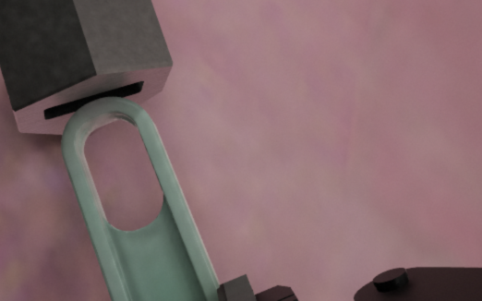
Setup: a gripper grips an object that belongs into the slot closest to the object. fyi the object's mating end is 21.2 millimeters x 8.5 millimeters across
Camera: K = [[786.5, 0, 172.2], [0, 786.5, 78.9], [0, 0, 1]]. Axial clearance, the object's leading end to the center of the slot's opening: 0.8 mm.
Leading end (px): [96, 104]
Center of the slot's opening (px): [94, 100]
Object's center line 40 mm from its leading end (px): [161, 277]
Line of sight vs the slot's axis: 76°
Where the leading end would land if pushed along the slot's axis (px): [95, 101]
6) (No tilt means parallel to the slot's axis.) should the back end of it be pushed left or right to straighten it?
left
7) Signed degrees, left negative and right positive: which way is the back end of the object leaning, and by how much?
+3°
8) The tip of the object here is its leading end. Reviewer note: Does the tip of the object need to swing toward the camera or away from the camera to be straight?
The tip needs to swing 3° toward the camera.
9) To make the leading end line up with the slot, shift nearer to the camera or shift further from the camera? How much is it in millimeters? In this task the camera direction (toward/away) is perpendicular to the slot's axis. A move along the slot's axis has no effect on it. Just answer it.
Nearer, 0.7 mm
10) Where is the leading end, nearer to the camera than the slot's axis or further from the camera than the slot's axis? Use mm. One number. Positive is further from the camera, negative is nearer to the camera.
0.7
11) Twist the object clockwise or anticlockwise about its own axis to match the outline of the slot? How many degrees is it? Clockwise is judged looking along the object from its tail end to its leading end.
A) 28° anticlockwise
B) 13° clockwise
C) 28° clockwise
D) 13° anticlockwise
B
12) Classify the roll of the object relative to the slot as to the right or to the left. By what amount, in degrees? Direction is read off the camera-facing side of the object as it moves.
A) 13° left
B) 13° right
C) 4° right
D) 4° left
A
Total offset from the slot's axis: 0.8 mm
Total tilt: 4°
